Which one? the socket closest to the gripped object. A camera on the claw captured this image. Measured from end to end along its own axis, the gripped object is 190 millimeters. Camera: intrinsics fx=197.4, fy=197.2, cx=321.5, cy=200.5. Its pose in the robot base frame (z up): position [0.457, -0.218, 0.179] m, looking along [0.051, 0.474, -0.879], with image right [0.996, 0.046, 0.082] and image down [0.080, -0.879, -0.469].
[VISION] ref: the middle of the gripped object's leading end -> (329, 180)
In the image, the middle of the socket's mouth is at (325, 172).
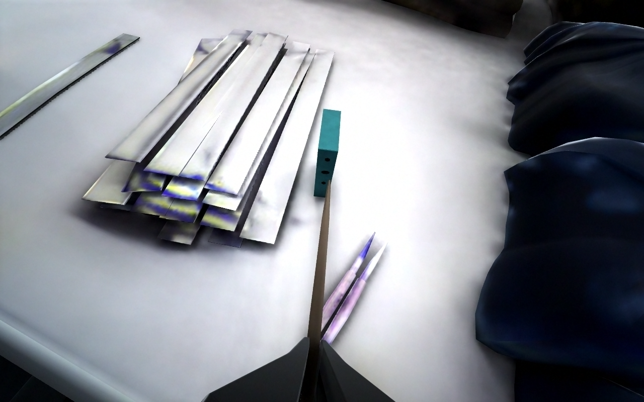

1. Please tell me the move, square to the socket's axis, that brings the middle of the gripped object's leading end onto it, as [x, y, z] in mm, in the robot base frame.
[-3.8, 0.2, -3.7]
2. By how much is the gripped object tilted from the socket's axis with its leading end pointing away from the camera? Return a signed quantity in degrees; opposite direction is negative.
-0.3
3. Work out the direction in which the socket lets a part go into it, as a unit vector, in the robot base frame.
[0.04, 1.00, 0.00]
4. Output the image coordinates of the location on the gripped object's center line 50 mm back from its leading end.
(323, 240)
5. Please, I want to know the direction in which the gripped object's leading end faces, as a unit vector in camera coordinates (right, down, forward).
[0.10, -0.88, 0.47]
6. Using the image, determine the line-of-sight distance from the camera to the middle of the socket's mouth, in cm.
17.0 cm
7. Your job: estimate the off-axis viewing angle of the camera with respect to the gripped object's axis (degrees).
55.8°
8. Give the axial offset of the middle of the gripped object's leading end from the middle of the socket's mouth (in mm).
10.7 mm
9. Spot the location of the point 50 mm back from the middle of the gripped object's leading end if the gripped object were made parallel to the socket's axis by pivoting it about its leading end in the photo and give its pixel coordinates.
(324, 240)
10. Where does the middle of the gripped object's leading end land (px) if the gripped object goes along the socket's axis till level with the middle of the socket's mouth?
(330, 170)
